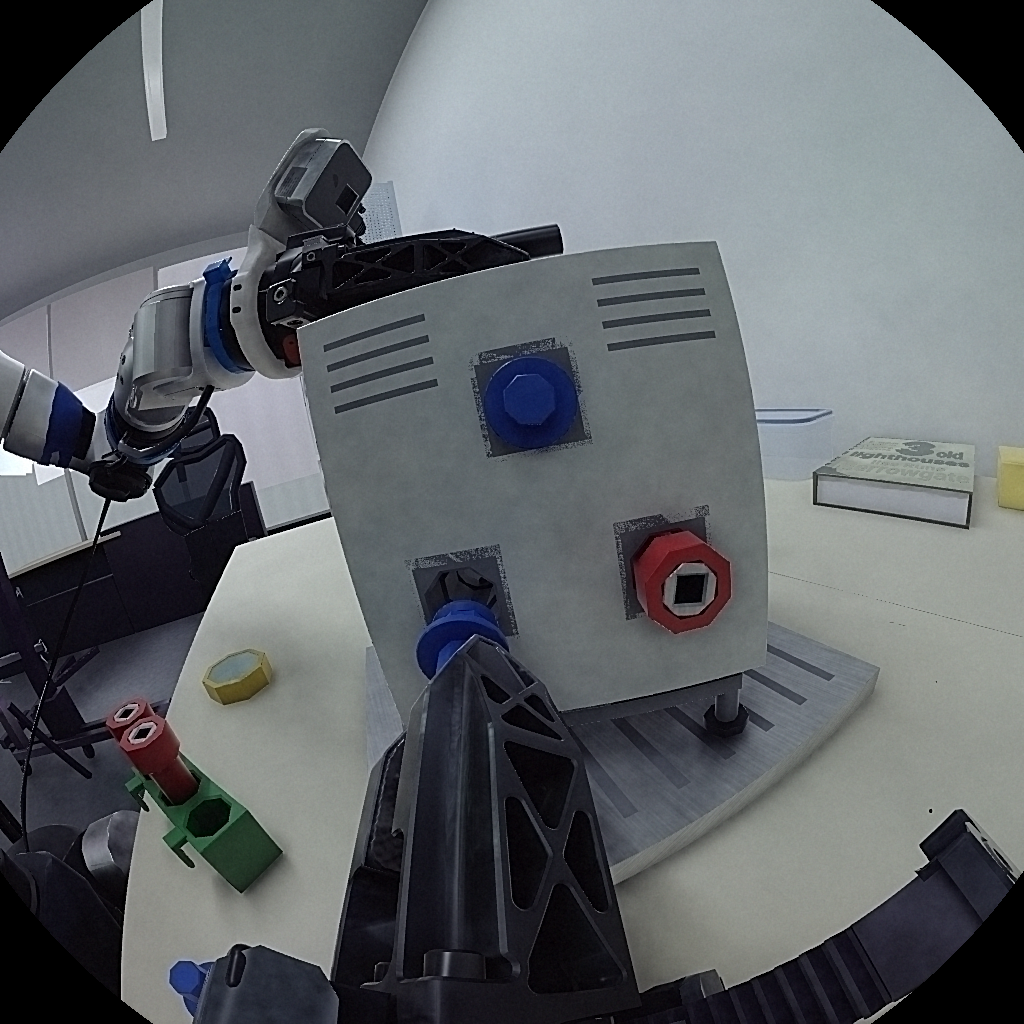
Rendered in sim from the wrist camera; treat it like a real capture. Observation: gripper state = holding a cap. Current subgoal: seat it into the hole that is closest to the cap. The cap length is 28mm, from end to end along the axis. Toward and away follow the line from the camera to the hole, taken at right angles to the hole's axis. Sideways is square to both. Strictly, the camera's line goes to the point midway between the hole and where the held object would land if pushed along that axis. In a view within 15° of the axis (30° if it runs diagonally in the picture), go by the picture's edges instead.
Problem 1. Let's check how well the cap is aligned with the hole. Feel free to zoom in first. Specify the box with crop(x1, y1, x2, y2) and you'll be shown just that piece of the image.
crop(400, 540, 540, 680)
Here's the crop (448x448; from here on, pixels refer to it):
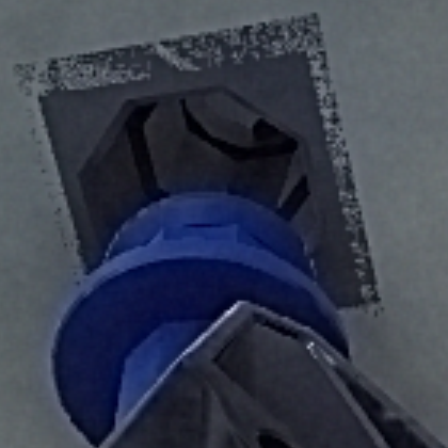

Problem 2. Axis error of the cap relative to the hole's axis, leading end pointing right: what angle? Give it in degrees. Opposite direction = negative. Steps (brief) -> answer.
Leading end at (210,271)
10 mm back along its center line: (204,338)
If it were straight, that would be at (189,326)
The difference has a component of 18.2 px right
At about 12.64 px/mm, that's 18.2 / 12.64 = 1.4 mm
Its tail end leans asin(1.4 / 10) = 8° that way, so its leading end points left
Final answer: -8

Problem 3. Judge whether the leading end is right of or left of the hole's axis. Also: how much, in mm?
right, 2.8 mm

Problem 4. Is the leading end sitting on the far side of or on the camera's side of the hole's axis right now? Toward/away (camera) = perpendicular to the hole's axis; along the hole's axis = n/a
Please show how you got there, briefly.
Leading end at (210,271), hole at (203,200)
Gap along the axis ≈ 3.6 mm
Pushed straight in, it lands at (216,253)
Its miss has a component of 43.6 px away from the camera
Scale that way ≈ 10.13 px/mm
Offset = 43.6 / 10.13 = 4.3 mm
Final answer: far side

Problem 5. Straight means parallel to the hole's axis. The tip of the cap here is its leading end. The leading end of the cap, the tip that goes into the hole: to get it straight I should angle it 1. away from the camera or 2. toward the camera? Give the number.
1
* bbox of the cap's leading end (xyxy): [111, 184, 310, 350]
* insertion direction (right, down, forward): [0.07, -0.20, 0.98]
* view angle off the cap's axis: 33°
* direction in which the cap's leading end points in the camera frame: [-0.05, -0.31, 0.95]
